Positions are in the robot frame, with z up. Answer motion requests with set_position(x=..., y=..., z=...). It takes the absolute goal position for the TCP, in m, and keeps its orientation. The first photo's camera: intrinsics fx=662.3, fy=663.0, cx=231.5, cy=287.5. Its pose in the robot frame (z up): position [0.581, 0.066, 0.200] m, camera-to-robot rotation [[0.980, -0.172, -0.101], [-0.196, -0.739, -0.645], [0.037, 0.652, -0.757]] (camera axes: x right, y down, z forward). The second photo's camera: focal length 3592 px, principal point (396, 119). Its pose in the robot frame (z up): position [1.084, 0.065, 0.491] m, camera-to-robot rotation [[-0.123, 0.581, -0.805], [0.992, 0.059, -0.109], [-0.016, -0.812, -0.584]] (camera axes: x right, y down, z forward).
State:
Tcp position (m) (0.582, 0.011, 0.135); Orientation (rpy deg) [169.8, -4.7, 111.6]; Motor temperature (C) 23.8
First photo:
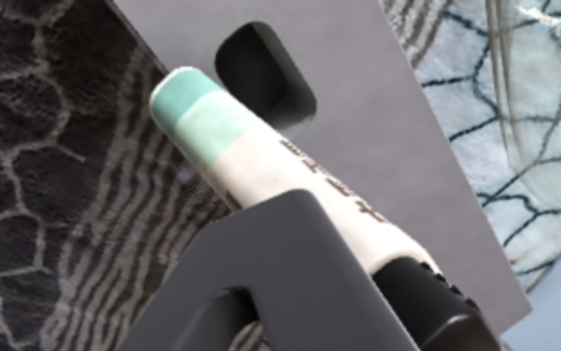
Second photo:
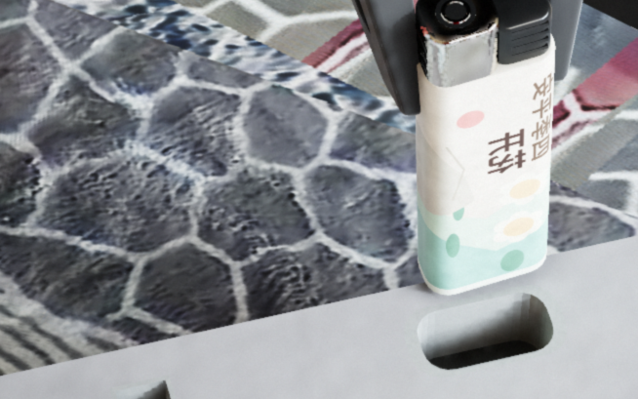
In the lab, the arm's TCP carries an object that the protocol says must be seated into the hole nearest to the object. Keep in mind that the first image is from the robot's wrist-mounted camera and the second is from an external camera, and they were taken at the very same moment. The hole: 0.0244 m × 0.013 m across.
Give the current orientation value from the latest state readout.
[169.8, -4.7, 111.6]
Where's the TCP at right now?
(0.582, 0.011, 0.135)
